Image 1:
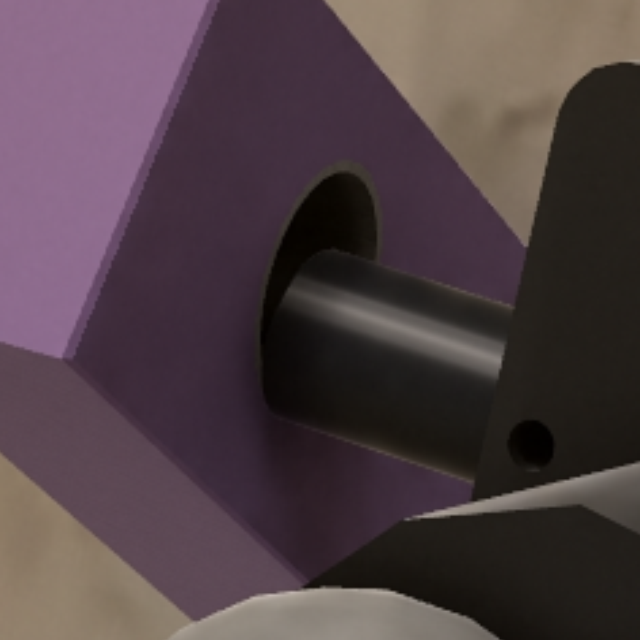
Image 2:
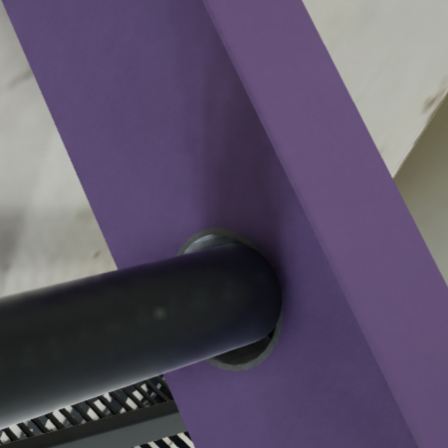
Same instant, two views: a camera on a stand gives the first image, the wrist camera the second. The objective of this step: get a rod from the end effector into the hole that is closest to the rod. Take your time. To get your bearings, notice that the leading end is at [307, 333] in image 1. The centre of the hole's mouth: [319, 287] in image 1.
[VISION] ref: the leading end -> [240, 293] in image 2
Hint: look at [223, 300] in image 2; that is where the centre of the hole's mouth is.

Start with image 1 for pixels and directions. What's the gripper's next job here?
Tilt the rod's back end 3 degrees toward the top of the picture, pivoting on its leading end. Shift the rod 4.6 mm toward the top of the picture. Then guide it straight in.
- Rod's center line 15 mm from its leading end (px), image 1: [440, 377]
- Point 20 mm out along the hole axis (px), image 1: [501, 336]
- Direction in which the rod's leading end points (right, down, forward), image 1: [-0.89, -0.27, 0.37]
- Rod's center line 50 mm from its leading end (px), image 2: [24, 355]
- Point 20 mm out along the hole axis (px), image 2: [143, 323]
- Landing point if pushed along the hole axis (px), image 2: [243, 292]
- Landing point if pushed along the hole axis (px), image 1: [299, 331]
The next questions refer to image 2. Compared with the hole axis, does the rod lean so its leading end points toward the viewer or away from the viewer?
Away
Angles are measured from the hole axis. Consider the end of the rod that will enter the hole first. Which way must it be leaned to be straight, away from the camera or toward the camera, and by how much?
Toward the camera, 3°
